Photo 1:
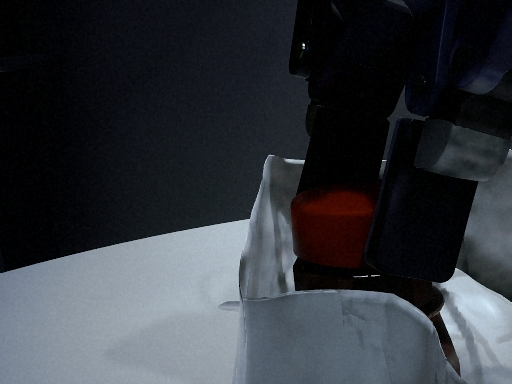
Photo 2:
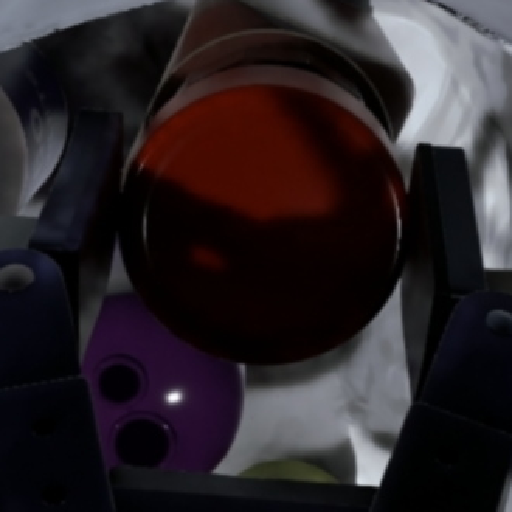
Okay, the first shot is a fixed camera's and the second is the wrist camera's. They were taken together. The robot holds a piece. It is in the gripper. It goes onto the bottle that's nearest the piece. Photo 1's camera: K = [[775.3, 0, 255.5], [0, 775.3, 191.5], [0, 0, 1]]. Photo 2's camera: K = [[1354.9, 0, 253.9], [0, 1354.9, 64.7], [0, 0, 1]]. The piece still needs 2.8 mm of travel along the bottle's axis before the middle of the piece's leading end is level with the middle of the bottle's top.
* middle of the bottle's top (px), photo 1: (361, 257)
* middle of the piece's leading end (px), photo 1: (372, 244)
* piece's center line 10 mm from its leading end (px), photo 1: (370, 209)
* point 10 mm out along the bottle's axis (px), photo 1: (357, 221)
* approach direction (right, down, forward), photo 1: [0.12, 0.97, 0.19]
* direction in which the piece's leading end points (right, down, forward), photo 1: [0.08, 0.98, 0.18]
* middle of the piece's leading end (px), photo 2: (264, 201)
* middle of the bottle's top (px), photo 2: (267, 174)
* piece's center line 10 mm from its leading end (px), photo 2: (264, 222)
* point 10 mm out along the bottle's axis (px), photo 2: (267, 190)
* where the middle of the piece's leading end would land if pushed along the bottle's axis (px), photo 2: (264, 197)
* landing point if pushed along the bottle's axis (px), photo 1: (373, 254)
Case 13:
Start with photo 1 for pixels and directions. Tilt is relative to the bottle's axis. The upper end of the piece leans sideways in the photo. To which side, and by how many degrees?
Right, 1.9°
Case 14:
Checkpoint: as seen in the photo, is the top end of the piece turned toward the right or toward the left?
right
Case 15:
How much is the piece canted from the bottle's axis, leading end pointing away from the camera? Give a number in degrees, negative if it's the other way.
-1.1
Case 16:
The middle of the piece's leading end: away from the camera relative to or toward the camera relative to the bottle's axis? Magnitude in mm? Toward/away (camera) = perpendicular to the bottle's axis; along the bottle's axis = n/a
away, 1 mm
